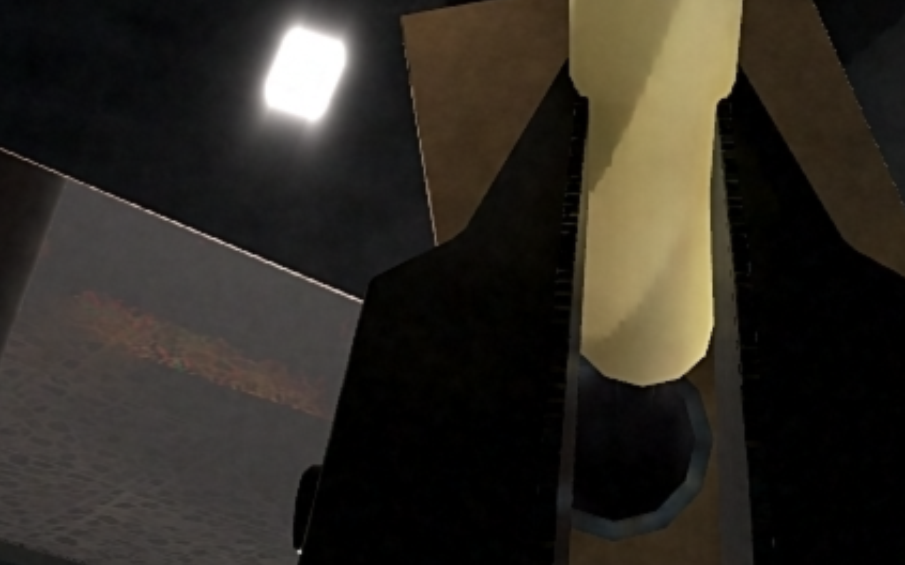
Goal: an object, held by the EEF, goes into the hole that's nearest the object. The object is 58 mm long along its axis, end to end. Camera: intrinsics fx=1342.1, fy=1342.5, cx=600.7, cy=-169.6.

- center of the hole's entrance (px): [615, 436]
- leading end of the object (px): [642, 322]
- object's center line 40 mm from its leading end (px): [655, 16]
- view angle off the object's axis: 36°
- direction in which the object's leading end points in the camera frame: [-0.01, 0.83, 0.56]
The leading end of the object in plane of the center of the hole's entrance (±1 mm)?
no
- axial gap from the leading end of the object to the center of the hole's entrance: 20.9 mm
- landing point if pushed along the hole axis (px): [636, 410]
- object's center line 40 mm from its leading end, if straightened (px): [657, 83]
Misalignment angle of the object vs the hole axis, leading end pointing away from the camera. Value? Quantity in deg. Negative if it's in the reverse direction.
-10
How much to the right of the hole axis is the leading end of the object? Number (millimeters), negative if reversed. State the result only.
2.1
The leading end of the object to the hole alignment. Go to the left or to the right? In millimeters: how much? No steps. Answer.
left, 2.1 mm
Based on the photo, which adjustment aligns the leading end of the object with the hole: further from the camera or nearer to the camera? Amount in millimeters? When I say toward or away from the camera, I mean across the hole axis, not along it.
nearer, 3.0 mm
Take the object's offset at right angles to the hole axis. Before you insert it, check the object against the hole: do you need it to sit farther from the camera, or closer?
Closer
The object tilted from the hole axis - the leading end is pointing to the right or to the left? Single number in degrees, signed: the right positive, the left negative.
1
